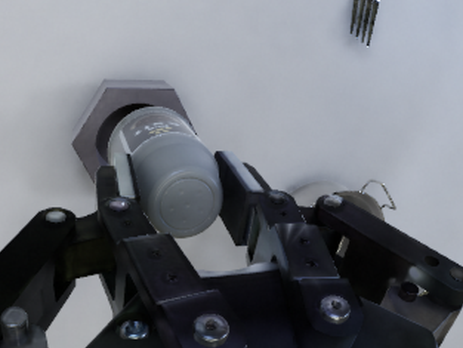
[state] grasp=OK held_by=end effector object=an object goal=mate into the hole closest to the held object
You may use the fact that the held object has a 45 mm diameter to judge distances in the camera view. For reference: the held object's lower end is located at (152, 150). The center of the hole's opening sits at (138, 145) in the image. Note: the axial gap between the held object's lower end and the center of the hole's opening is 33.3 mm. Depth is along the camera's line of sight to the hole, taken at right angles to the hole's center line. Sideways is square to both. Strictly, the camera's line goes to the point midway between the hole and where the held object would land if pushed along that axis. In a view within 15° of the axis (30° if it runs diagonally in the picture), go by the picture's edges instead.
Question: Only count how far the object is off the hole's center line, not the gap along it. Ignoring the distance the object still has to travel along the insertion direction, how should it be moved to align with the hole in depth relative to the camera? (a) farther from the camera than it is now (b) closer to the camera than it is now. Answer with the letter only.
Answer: a
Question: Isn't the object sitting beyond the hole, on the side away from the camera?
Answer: No
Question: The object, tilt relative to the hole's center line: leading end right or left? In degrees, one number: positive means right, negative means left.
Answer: -1
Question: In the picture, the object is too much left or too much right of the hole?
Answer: Too much right
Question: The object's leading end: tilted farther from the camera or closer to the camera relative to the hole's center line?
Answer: Farther
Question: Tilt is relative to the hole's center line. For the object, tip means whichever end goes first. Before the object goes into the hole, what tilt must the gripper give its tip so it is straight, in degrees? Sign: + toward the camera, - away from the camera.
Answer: +2°
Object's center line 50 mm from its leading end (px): (173, 184)
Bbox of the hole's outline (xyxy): [95, 103, 179, 185]
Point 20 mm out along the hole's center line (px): (143, 156)
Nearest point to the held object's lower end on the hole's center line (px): (146, 164)
